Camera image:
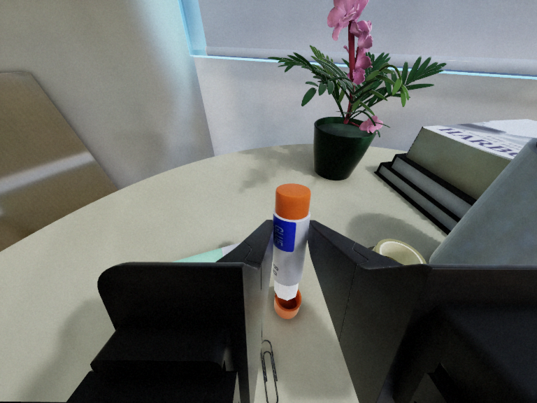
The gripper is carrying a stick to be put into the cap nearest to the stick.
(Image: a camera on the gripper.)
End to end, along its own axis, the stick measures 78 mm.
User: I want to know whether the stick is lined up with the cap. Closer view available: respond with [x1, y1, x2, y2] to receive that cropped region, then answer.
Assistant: [200, 230, 320, 350]
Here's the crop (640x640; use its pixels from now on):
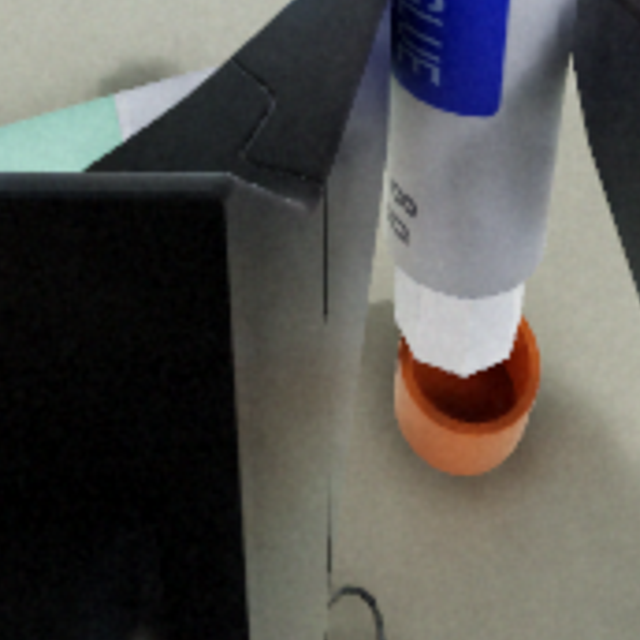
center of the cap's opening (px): x=469, y=356
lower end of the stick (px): x=457, y=316
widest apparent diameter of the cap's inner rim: 133 px
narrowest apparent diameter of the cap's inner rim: 118 px
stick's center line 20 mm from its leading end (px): x=465, y=209
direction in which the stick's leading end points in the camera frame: [0.00, 0.89, 0.46]
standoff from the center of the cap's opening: 20.5 mm
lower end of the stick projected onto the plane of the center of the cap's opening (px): x=445, y=375

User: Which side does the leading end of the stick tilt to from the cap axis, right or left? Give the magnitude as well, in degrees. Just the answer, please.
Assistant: 5° right

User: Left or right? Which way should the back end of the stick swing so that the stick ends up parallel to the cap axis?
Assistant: right

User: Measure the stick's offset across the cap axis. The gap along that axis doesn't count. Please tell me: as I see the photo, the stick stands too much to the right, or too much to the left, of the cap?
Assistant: Too much to the left

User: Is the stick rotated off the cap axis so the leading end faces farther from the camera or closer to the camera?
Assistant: closer

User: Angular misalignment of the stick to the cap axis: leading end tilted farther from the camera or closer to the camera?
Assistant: closer

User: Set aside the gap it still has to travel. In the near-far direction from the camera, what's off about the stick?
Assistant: It's too near the camera.

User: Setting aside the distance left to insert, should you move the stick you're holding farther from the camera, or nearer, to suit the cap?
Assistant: Farther
